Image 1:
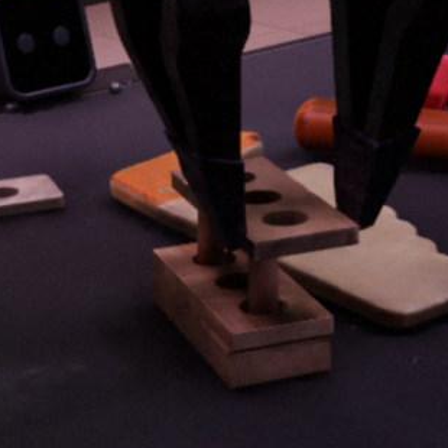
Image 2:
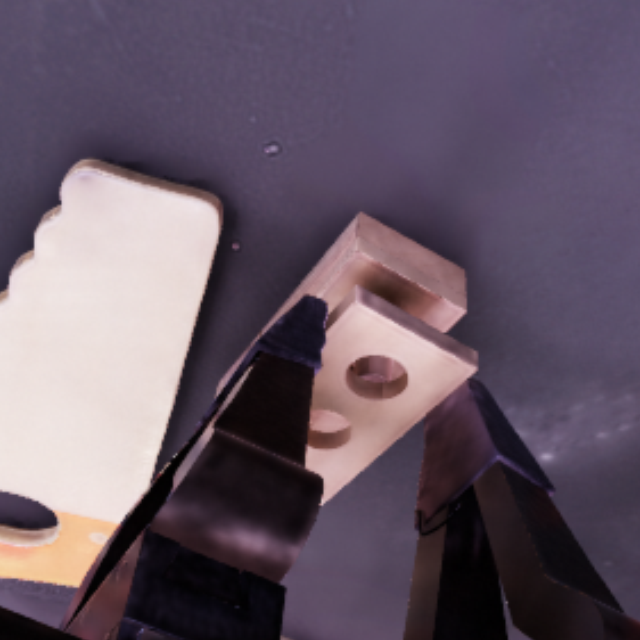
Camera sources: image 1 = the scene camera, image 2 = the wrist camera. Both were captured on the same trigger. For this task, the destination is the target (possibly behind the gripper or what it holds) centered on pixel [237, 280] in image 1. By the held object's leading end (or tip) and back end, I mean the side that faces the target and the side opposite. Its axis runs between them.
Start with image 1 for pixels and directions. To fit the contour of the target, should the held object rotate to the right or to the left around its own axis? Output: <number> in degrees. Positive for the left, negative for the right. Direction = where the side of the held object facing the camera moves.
-0.5

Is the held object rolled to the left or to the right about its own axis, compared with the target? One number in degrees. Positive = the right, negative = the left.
-0.5

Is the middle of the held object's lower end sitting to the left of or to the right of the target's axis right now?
Right

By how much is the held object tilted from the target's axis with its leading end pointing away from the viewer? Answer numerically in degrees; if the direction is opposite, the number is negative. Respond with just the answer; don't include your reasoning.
-0.8

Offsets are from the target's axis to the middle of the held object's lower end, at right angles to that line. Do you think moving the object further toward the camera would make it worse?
Yes

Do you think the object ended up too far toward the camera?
Yes
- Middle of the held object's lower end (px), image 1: (259, 214)
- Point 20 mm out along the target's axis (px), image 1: (235, 213)
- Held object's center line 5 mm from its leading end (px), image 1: (259, 196)
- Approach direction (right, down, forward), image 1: [0.05, 0.91, 0.41]
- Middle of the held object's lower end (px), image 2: (321, 413)
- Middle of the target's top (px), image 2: (326, 373)
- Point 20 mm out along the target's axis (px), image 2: (318, 435)
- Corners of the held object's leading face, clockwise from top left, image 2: (356, 283), (477, 351), (294, 514), (190, 465)
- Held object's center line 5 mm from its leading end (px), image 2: (319, 430)
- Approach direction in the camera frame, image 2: [0.12, -0.68, 0.72]
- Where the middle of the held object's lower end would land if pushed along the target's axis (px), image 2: (330, 345)
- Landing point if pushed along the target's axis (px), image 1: (261, 287)
